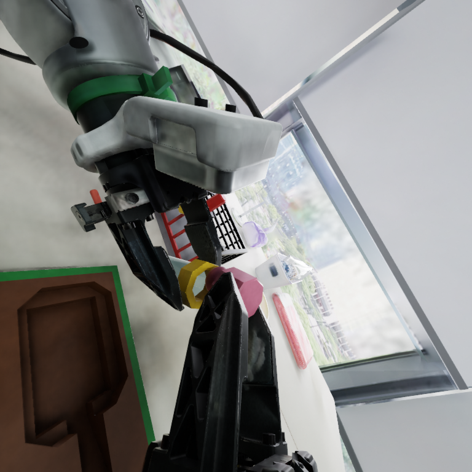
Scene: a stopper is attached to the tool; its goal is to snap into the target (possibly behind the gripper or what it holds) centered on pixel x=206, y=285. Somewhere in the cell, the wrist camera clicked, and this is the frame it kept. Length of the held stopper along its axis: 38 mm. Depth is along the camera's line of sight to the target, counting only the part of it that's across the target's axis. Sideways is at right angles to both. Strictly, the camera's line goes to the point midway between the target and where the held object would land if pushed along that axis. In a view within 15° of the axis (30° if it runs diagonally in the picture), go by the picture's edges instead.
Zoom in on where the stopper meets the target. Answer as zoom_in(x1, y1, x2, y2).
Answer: zoom_in(180, 220, 280, 320)
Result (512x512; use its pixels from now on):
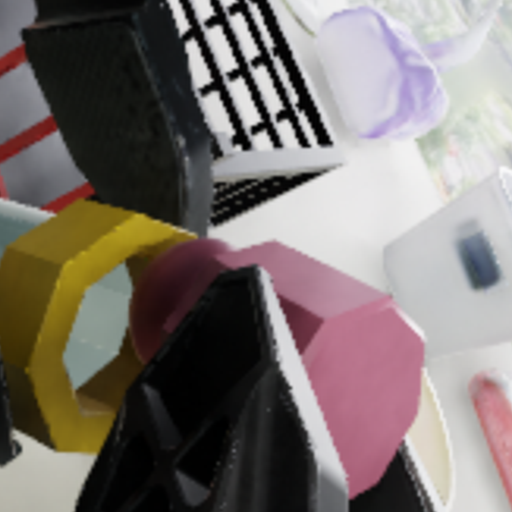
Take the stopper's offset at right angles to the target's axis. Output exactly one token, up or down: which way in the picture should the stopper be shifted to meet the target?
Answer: down
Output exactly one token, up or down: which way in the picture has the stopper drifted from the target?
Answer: up
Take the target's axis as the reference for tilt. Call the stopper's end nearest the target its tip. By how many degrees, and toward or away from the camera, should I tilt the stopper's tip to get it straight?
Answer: 5.5 degrees, toward the camera.
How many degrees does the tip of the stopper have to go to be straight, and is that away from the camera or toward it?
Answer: 5.5°, toward the camera
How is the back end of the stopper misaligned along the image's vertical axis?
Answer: Tilted down
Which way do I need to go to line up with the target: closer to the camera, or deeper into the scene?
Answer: Closer to the camera.
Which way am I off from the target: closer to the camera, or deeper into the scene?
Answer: Deeper into the scene.
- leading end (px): (179, 298)
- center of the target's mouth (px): (133, 336)
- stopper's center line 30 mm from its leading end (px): (312, 382)
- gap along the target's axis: 3.1 mm
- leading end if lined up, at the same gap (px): (147, 342)
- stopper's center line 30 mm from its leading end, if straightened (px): (338, 350)
